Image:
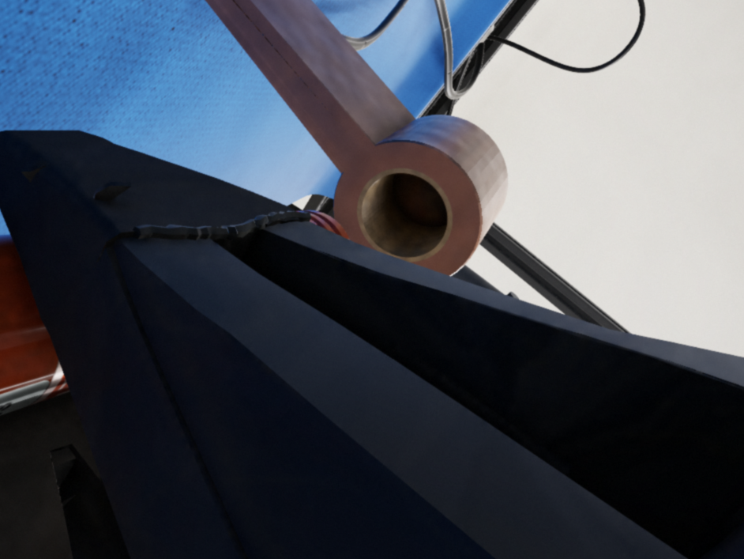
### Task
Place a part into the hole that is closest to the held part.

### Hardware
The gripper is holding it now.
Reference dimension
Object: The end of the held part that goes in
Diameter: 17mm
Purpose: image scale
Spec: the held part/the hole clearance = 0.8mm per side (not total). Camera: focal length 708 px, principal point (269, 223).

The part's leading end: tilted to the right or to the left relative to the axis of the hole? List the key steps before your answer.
Leading end at (312, 258)
10 mm back along its center line: (283, 264)
If it were straight, that would be at (287, 279)
The difference has a component of 5.0 px to the left
At about 5.64 px/mm, that's 5.0 / 5.64 = 0.9 mm
Its rear end leans asin(0.9 / 10) = 5° that way, so its leading end points to the right
Answer: Right

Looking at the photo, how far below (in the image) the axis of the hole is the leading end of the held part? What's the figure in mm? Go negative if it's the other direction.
-1.4

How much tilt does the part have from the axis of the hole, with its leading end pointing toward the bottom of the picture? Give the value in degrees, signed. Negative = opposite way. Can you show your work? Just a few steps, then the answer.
Leading end at (312, 258)
10 mm back along its center line: (283, 264)
If it were straight, that would be at (287, 279)
The difference has a component of 13.5 px toward the top of the picture
At about 5.65 px/mm, that's 13.5 / 5.65 = 2.4 mm
Its rear end leans asin(2.4 / 10) = 14° that way, so its leading end points toward the bottom of the picture
Answer: +14
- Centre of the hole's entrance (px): (403, 215)
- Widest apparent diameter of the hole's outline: 89 px
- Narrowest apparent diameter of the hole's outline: 80 px
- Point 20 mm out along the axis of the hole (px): (371, 247)
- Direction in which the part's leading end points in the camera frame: [0.52, -0.05, 0.85]
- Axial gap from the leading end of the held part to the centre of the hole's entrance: 32.9 mm
